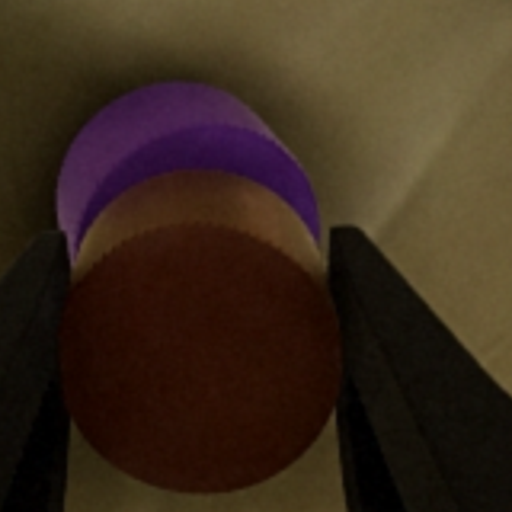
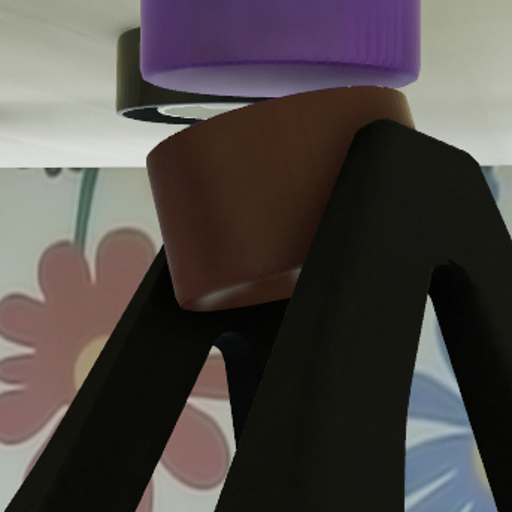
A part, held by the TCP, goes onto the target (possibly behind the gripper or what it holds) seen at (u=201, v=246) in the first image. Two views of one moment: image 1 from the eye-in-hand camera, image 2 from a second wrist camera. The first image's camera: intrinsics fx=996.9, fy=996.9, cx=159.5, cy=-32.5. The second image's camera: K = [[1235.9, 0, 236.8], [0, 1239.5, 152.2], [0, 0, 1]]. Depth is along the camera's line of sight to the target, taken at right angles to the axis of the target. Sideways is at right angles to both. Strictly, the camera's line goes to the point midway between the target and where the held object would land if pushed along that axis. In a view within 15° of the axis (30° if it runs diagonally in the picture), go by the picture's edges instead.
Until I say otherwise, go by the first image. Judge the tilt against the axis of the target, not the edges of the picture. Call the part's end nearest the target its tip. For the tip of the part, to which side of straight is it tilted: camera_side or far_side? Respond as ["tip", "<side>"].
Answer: ["tip", "far_side"]

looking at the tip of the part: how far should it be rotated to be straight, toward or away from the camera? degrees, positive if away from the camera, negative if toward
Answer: -11°

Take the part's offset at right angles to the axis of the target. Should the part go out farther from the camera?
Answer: No

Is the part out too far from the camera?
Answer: Yes

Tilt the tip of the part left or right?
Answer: Left

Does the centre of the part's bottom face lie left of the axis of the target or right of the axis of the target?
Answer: left

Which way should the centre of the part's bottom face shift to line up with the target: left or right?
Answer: right
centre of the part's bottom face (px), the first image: [198, 289]
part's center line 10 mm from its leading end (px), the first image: [198, 331]
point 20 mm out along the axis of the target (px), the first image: [253, 338]
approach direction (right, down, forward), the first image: [-0.23, -0.21, 0.95]
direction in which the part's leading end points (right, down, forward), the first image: [0.04, -0.13, 0.99]
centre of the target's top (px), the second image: [279, 82]
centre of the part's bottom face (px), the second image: [276, 131]
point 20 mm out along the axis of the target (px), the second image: [278, 261]
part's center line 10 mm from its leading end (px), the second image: [297, 218]
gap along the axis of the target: 6 mm
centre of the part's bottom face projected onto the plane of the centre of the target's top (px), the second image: [276, 79]
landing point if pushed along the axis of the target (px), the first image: [186, 265]

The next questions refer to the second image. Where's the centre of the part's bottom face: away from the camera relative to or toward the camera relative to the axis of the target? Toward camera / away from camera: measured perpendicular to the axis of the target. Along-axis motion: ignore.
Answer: toward

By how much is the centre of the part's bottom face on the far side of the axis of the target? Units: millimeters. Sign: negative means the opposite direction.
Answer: -3
